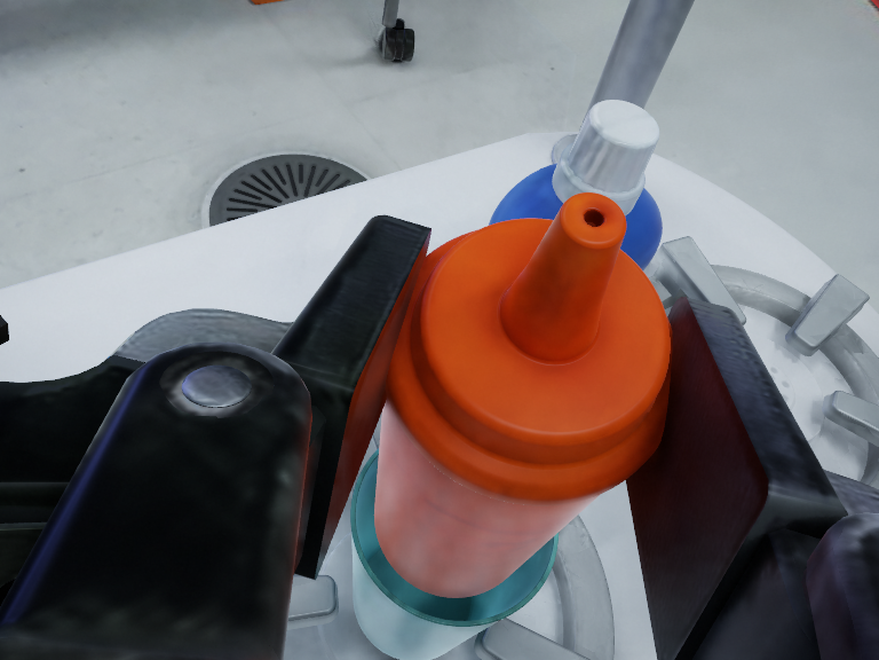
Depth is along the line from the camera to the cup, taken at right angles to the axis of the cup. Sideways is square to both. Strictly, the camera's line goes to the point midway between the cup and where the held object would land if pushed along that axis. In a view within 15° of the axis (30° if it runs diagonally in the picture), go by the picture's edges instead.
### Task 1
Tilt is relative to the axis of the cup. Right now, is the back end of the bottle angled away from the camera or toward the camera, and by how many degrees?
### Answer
Toward the camera, 10 degrees

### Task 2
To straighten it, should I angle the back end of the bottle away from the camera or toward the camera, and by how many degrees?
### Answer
Away from the camera, 10 degrees

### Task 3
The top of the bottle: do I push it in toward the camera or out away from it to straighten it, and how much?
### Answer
Out away from the camera, 10 degrees

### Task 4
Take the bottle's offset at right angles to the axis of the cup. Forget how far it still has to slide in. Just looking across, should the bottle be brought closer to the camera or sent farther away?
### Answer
farther away

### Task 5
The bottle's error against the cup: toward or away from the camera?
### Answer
Toward

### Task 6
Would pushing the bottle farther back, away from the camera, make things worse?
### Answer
No

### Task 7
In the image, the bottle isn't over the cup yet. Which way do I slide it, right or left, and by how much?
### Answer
Right, 1 mm
